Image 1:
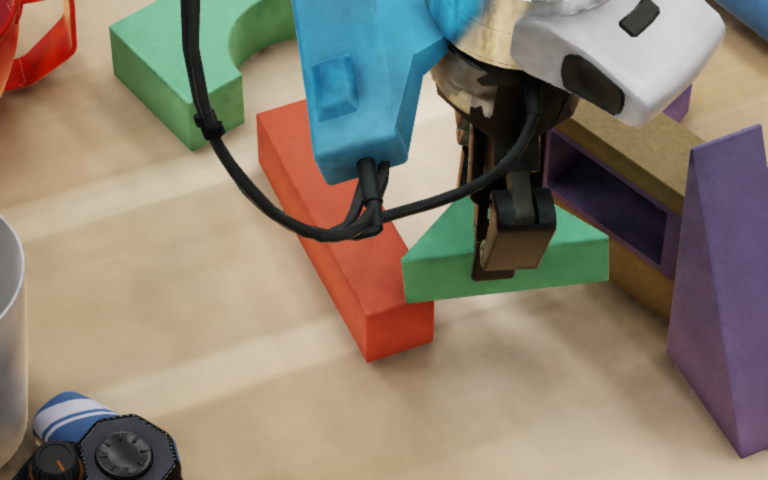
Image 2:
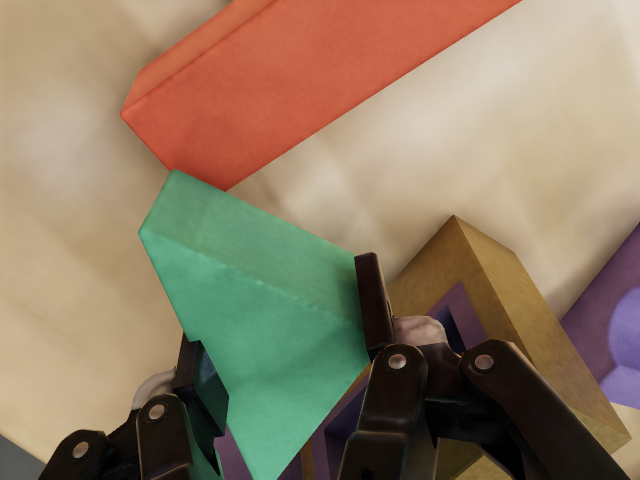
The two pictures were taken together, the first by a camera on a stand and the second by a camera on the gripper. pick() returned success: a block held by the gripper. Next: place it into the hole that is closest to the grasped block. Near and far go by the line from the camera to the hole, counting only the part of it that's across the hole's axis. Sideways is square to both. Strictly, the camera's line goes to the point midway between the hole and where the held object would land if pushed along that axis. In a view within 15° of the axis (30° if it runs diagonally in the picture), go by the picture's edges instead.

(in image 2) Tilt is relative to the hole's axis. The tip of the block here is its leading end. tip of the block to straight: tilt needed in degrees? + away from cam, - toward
+10°
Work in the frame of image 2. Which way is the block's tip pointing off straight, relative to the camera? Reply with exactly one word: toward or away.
toward
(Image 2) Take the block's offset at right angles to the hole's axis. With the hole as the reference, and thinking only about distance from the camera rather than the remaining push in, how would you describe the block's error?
Closer to the camera than the target
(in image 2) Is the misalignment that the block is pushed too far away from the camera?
No
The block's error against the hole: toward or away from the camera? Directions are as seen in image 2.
Toward
